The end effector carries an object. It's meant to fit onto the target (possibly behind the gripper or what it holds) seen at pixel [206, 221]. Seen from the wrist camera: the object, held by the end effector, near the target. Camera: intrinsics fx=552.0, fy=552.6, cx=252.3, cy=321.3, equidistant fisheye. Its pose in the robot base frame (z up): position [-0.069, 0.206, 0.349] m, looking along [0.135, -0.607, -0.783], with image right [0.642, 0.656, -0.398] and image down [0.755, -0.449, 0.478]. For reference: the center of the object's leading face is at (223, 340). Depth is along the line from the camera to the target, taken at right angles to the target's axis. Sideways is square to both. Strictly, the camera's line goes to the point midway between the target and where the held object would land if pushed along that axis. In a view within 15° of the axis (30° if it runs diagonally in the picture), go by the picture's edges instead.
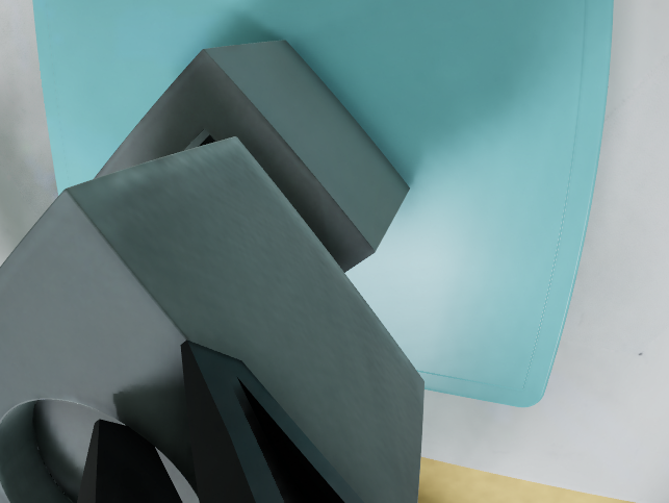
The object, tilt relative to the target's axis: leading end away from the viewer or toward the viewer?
Away
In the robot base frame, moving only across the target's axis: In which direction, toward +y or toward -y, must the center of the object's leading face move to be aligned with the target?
-y
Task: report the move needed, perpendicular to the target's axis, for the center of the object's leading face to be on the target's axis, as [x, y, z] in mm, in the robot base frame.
[-33.8, -2.9, 0.0]
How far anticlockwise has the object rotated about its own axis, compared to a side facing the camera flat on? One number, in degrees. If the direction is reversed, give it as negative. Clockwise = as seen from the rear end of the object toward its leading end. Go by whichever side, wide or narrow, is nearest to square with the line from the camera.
-14
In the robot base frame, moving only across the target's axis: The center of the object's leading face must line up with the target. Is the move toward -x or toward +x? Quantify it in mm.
33.8 mm -x
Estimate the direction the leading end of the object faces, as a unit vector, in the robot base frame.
[0.01, -0.16, -0.99]
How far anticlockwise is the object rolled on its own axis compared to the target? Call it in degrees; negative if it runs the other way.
-1
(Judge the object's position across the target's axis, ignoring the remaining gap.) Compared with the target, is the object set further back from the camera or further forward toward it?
Further forward
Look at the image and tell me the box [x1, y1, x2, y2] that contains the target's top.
[74, 46, 377, 362]
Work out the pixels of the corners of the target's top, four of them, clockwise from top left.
(202, 46), (377, 252), (211, 362), (74, 202)
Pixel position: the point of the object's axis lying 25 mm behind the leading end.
(193, 378)
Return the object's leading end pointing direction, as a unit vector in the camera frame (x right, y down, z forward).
[0.29, -0.39, 0.87]
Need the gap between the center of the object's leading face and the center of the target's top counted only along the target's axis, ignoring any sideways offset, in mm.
39.0
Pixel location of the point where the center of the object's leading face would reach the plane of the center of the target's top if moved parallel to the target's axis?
(270, 287)
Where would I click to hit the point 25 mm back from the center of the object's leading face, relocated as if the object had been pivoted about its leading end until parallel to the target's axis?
(185, 385)
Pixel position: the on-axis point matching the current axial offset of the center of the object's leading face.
(148, 263)
